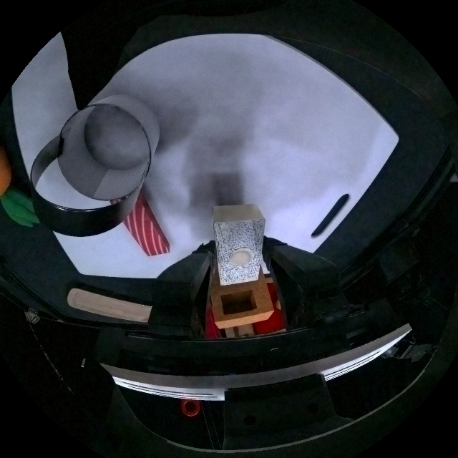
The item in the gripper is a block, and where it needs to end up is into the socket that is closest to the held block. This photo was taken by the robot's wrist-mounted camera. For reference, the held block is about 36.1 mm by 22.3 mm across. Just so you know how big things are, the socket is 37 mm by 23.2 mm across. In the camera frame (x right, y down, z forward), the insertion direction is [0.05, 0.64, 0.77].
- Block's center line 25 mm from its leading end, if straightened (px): [237, 262]
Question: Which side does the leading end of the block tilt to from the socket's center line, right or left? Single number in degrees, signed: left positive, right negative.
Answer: 1
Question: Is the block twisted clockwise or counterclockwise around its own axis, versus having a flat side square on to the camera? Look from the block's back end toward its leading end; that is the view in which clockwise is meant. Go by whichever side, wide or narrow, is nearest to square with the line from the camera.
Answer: Counterclockwise
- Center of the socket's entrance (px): [238, 302]
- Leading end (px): [237, 274]
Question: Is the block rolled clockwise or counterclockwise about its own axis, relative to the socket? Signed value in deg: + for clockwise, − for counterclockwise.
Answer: 1
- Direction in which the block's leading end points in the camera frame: [0.03, 0.79, 0.62]
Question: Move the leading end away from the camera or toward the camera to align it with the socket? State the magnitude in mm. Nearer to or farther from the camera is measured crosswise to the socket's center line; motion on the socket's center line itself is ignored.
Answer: 20 mm toward
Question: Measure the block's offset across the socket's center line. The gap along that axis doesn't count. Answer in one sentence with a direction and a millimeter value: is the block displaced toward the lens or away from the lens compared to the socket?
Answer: It is displaced 20 mm away from the lens.
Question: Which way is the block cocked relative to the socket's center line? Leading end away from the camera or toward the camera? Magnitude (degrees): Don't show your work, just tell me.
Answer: 12 deg toward
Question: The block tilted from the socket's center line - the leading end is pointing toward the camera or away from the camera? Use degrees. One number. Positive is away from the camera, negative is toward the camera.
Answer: -12
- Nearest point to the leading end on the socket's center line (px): [238, 293]
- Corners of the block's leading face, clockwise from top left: [218, 268], [252, 263], [258, 280], [220, 285]
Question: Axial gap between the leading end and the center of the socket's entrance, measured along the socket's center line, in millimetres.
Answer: Unclear at this size: about 13 to 34 mm. A closer look would settle it.
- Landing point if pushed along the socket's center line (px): [237, 285]
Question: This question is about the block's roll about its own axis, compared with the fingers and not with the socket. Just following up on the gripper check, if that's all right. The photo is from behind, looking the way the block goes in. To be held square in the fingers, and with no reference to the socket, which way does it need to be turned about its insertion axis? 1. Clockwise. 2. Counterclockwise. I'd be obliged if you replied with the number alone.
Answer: 1
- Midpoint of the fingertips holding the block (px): [237, 240]
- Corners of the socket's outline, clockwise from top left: [219, 295], [252, 289], [257, 308], [223, 315]
